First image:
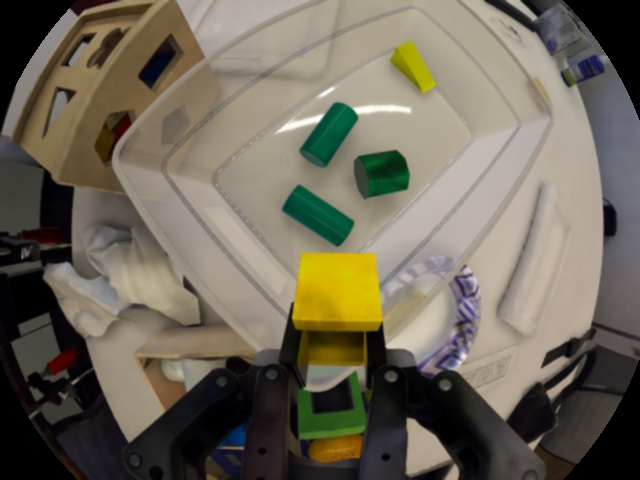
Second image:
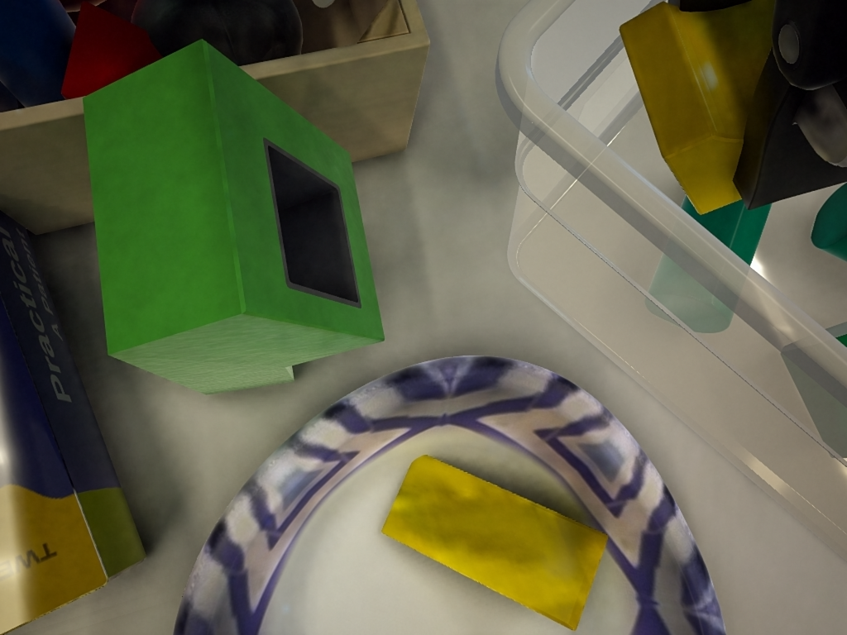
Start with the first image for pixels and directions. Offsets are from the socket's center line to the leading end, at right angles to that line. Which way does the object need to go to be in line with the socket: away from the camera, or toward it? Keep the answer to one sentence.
It needs to go toward the camera.
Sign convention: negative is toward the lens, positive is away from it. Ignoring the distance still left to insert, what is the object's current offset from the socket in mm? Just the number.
4.4
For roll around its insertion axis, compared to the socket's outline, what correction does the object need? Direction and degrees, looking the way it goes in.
Counterclockwise 9°
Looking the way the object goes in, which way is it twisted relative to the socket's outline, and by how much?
Clockwise, 9°
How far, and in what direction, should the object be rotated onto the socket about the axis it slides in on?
9 degrees counterclockwise
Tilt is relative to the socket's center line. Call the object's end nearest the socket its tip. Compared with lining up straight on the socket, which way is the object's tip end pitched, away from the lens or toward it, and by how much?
Away from the lens, 13°
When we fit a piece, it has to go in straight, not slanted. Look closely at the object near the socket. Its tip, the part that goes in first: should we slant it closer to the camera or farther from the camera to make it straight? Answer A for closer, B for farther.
A
